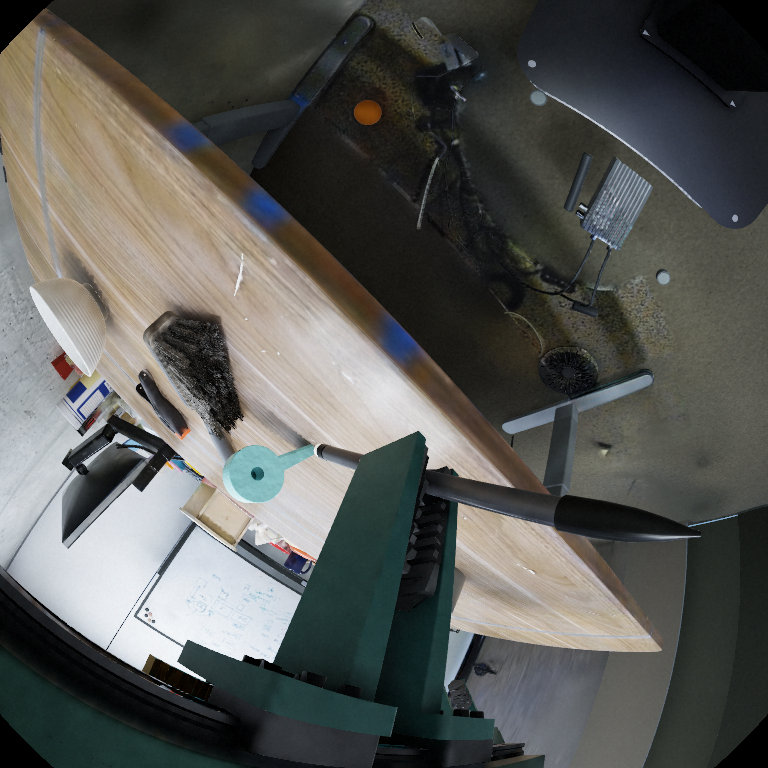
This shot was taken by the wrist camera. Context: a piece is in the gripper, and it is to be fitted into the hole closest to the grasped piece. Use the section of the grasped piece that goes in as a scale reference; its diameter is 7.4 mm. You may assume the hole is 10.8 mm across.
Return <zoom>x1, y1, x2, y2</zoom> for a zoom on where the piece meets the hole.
<zoom>240, 400, 370, 530</zoom>
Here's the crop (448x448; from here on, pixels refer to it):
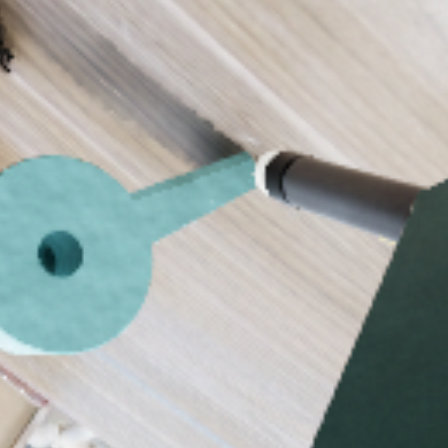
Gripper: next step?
Swing the piece's back end 16° up in the image and 5° away from the camera, pivoting on its leading end. Move the piece 2.5 mm down in the image and 1.5 mm away from the camera. Then guide it straight in.
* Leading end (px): [272, 171]
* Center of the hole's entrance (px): [60, 254]
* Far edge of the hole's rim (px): [81, 247]
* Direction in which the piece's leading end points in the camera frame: [-0.59, 0.03, 0.81]
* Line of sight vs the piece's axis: 27°
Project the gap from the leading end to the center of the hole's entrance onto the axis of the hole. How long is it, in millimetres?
Can't tell exactly at this size: about 93 to 122 mm. A closer look would help.
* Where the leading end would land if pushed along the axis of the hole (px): [51, 245]
